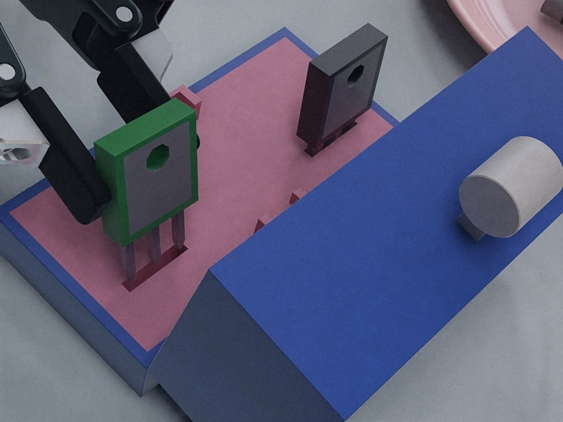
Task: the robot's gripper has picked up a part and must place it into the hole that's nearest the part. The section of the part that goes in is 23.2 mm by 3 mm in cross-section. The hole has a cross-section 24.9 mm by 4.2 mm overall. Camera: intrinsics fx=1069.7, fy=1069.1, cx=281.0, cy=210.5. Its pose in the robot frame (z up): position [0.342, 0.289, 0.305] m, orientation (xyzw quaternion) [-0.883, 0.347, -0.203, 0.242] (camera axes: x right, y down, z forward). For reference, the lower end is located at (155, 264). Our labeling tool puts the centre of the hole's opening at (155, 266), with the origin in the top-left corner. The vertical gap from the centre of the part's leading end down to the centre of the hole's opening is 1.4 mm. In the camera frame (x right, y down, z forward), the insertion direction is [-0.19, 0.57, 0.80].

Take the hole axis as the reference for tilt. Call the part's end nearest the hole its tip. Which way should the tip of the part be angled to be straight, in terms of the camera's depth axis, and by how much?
Away from the camera, 12°
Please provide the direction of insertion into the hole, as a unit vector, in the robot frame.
[0.00, 0.00, -1.00]
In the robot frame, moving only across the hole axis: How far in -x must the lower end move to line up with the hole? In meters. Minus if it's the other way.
0.000
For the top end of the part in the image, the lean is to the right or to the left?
left
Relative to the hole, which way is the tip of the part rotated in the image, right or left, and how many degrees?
Right, 10 degrees
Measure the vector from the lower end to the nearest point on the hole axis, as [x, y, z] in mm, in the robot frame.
[0.3, 0.1, 0.0]
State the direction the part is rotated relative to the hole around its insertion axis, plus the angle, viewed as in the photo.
clockwise, 2°
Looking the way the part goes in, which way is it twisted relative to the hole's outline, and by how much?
Clockwise, 2°
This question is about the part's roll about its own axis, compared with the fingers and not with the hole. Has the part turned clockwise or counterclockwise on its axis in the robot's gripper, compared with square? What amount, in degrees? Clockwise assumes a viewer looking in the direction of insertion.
1° counterclockwise
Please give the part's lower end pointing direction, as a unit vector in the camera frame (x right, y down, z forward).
[-0.03, 0.74, 0.67]
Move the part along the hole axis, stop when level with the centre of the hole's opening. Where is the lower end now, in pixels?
(154, 266)
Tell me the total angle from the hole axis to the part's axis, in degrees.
16
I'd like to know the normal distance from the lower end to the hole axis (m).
0.000
